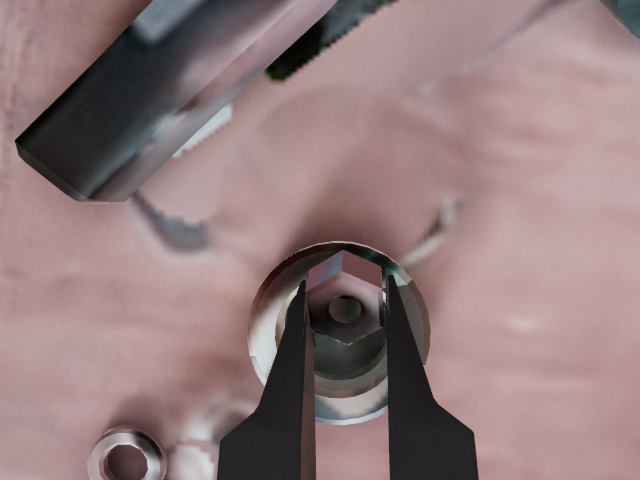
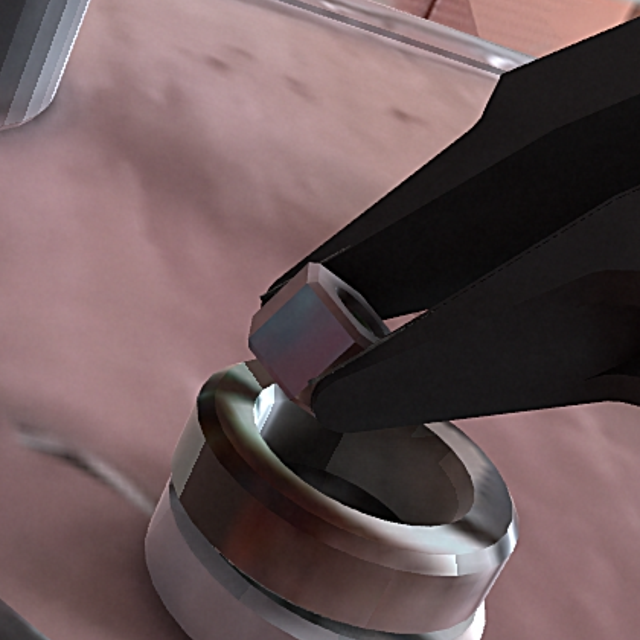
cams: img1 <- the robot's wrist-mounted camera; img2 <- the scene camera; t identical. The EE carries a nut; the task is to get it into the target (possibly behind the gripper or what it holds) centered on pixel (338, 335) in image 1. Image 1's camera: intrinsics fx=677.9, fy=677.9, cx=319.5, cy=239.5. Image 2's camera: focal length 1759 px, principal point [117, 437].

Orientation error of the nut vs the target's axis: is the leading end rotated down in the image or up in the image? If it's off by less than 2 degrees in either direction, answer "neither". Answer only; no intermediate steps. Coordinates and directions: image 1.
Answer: Up

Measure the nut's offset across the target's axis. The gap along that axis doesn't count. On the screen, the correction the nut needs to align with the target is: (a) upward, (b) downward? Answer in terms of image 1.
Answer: (b) downward

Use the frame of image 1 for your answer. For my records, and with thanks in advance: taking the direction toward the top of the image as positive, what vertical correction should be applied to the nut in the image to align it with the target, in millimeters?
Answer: -11.2 mm
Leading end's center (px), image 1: [346, 284]
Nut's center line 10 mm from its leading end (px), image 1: [344, 311]
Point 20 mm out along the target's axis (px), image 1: [336, 356]
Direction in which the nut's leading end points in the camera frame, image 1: [0.06, -0.44, 0.90]
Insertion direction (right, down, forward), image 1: [0.05, -0.04, 1.00]
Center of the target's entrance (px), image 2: [364, 450]
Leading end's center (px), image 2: [291, 377]
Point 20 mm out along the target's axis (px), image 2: [443, 297]
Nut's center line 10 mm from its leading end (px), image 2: [360, 313]
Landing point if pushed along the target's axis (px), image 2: [268, 425]
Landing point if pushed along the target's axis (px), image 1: [346, 280]

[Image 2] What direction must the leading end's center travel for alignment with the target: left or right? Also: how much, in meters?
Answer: Right, 0.0104 m

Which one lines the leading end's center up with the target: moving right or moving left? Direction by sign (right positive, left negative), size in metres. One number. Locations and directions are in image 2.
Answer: 0.0104

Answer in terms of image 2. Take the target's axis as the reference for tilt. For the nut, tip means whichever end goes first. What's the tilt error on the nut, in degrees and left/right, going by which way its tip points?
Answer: 20° left

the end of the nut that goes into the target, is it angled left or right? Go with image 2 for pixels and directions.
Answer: left
